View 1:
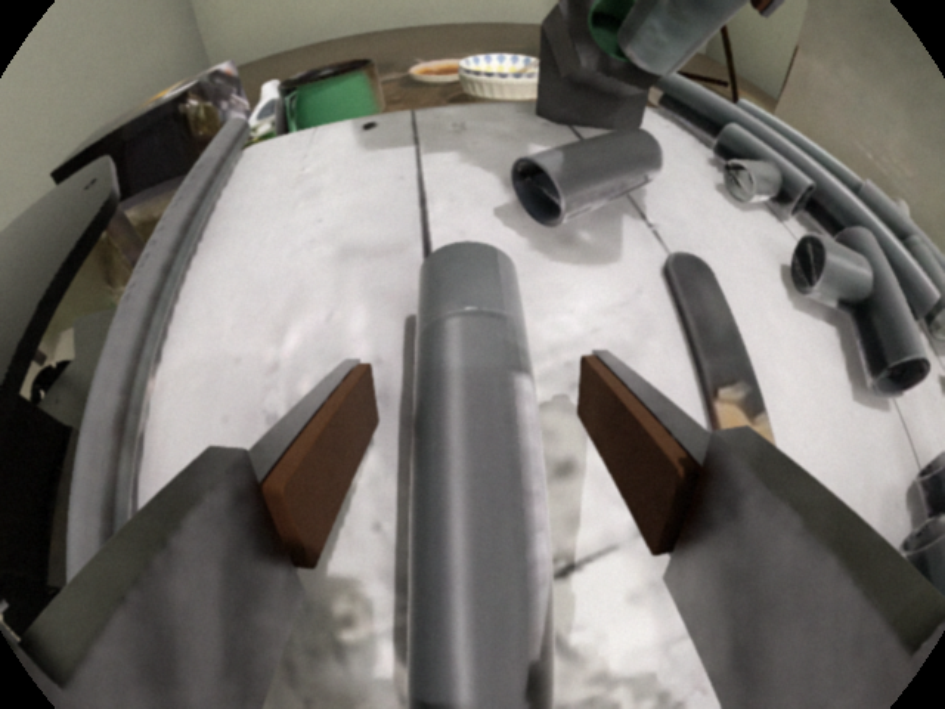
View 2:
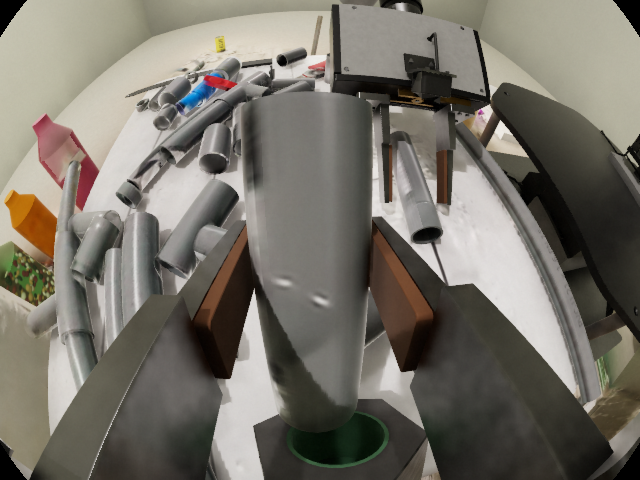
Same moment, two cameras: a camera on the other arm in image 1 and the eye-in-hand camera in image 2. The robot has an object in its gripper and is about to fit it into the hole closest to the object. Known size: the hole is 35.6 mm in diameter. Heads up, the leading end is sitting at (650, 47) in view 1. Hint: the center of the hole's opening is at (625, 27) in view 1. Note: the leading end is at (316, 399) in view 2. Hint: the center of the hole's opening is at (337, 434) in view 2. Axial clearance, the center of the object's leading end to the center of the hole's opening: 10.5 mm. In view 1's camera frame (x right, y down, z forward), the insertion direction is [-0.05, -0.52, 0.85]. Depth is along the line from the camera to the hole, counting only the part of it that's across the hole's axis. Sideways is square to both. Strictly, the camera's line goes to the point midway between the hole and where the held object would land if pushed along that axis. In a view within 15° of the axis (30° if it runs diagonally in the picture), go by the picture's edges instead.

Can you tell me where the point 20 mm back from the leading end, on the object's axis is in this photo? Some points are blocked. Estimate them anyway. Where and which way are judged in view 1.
(668, 24)
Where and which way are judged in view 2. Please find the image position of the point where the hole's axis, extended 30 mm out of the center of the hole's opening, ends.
(335, 368)
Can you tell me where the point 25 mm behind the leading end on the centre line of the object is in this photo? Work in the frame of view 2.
(314, 357)
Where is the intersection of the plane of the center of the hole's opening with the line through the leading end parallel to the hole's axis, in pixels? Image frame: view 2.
(317, 420)
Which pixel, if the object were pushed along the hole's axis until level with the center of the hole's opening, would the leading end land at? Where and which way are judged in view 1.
(640, 51)
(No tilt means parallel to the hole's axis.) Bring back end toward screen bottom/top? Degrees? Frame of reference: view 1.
Toward screen bottom, 19°
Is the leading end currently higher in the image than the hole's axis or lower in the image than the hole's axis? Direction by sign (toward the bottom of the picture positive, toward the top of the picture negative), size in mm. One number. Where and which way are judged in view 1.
+13.9
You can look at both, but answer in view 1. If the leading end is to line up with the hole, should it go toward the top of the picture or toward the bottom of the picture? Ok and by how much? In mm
13.9 mm up
